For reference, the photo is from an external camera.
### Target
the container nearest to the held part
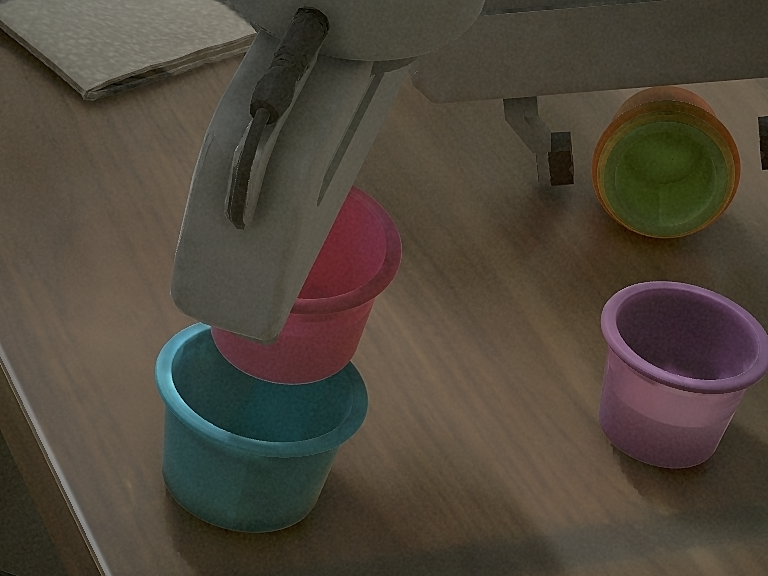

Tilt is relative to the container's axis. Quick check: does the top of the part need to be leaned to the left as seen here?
No.

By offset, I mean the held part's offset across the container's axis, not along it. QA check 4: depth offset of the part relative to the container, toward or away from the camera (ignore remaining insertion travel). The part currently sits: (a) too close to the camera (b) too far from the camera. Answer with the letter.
b

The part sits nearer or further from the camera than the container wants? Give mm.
Further, 20.8 mm.

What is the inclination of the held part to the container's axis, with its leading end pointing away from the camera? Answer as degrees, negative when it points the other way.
+7.7

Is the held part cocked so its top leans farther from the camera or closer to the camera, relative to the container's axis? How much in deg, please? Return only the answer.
7.7° closer

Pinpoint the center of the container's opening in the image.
(263, 381)

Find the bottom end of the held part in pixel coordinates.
(284, 332)

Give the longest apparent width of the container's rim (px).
185

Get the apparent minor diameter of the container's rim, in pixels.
113

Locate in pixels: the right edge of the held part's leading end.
(357, 346)

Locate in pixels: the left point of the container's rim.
(172, 359)

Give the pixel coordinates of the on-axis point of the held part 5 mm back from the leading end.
(285, 322)

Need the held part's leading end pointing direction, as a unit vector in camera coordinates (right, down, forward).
[-0.13, 0.72, 0.68]

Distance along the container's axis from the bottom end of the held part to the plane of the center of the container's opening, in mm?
6.9 mm

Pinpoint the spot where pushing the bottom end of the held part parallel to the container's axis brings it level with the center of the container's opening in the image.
(280, 348)
